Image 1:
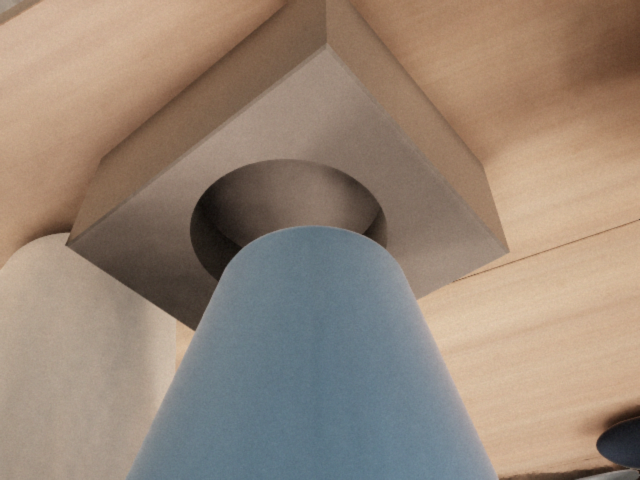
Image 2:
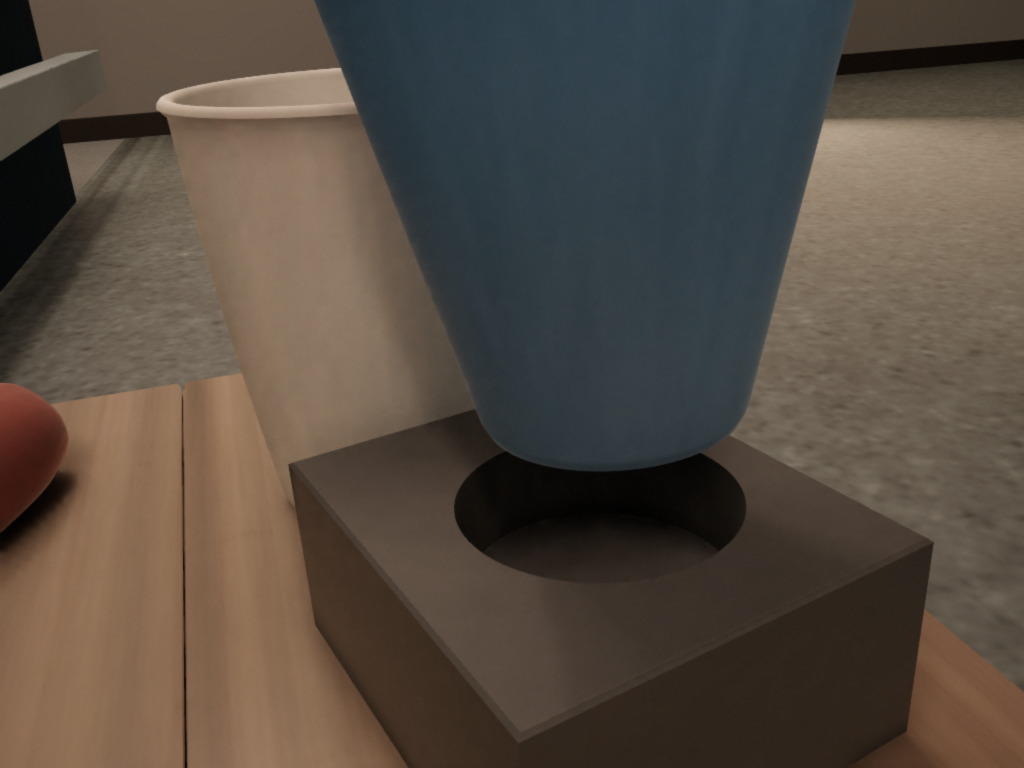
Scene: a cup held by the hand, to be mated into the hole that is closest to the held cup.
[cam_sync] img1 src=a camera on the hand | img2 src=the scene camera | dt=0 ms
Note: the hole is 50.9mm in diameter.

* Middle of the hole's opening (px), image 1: (289, 239)
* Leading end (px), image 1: (313, 285)
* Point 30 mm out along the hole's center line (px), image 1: (285, 330)
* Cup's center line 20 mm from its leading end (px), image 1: (313, 357)
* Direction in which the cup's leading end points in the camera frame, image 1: [0.00, -0.71, 0.70]
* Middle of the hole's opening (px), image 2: (598, 497)
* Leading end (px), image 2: (612, 414)
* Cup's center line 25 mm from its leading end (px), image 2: (602, 265)
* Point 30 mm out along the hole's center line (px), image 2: (594, 338)
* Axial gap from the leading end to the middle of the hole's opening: 19.3 mm
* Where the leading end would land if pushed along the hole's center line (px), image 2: (614, 517)
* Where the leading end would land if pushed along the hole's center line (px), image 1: (314, 230)
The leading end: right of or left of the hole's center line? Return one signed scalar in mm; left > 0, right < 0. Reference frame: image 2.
-2.7
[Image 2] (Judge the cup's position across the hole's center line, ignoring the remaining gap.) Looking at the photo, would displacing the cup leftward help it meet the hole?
Yes
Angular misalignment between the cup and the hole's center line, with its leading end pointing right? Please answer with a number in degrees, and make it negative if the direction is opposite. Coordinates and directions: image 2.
3
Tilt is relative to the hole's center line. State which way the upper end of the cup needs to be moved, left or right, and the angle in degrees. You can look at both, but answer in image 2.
Right, 3 degrees
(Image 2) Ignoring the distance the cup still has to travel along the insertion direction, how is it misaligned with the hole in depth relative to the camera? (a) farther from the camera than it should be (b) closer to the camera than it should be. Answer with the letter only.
b
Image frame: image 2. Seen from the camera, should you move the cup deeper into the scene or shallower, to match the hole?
Deeper
